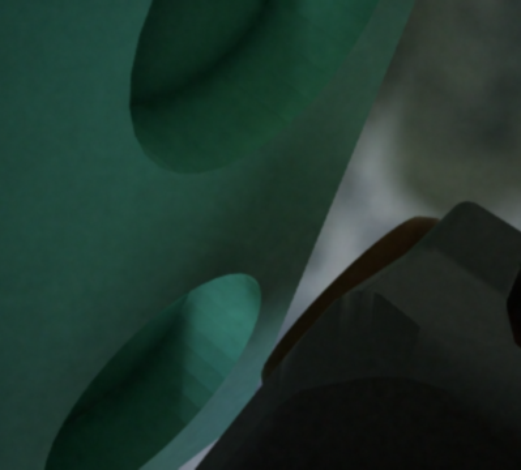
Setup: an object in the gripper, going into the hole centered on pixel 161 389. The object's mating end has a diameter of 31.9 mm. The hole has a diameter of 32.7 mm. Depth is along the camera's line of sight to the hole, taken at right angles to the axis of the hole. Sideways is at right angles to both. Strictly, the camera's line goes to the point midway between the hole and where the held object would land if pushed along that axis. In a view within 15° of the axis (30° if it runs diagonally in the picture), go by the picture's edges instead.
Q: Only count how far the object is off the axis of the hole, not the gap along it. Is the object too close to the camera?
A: No.
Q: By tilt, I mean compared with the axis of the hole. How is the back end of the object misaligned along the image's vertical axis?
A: Tilted down
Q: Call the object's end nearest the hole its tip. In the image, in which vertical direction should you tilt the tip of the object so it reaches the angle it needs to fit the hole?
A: Down
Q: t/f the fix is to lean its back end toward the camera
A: true
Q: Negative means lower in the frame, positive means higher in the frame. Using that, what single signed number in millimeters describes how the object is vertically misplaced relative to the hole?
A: +22.1 mm
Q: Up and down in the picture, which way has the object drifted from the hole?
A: Up
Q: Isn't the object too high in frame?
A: Yes
